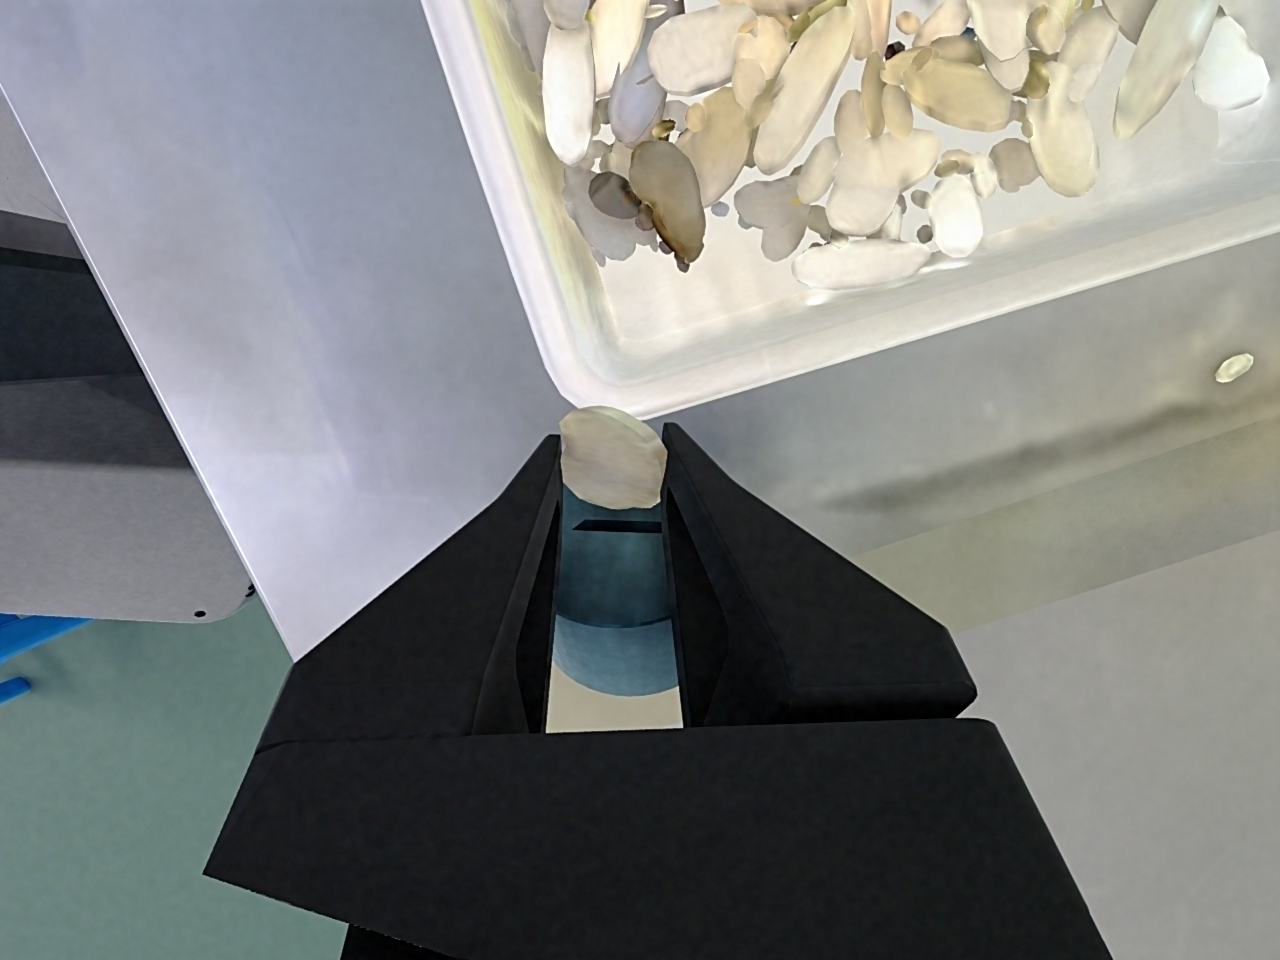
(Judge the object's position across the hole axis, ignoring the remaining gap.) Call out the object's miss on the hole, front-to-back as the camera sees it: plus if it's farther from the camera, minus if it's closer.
+5.1 mm

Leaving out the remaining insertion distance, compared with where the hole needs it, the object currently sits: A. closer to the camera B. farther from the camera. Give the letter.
B

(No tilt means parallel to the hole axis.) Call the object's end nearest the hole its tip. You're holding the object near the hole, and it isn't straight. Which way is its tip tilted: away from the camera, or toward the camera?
away

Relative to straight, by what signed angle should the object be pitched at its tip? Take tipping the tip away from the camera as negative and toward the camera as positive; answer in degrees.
+22°
